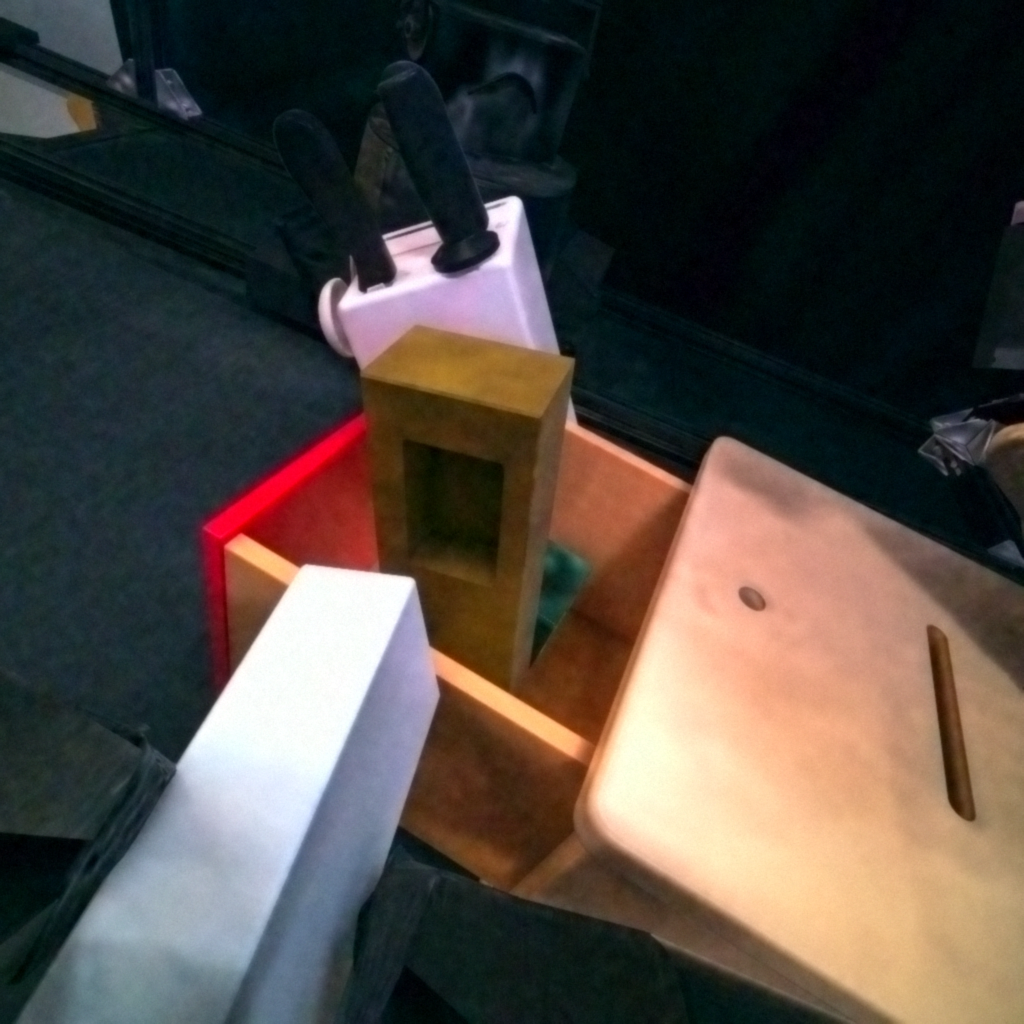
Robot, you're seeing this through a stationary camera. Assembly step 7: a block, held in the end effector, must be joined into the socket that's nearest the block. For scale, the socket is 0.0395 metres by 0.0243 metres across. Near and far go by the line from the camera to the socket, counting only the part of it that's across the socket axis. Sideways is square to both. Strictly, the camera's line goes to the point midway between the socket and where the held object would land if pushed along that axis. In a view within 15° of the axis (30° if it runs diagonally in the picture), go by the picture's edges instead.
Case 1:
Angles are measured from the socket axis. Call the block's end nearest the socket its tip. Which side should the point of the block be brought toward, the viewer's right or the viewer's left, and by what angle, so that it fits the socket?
The viewer's right, 7°
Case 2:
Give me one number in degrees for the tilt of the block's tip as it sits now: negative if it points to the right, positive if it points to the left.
+7°
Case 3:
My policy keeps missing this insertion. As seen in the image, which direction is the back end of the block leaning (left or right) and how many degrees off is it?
Right, 7 degrees
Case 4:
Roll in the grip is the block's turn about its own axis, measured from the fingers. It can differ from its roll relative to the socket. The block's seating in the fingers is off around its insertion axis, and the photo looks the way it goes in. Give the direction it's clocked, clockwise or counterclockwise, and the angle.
counterclockwise, 26°
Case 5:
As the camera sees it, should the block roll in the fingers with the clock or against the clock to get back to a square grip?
with the clock
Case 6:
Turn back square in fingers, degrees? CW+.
+26°
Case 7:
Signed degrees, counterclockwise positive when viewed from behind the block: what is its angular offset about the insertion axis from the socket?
+6
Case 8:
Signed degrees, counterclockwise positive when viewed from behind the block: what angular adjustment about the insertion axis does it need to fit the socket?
-6
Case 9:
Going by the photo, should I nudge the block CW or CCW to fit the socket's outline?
Nudge it 6° CW.
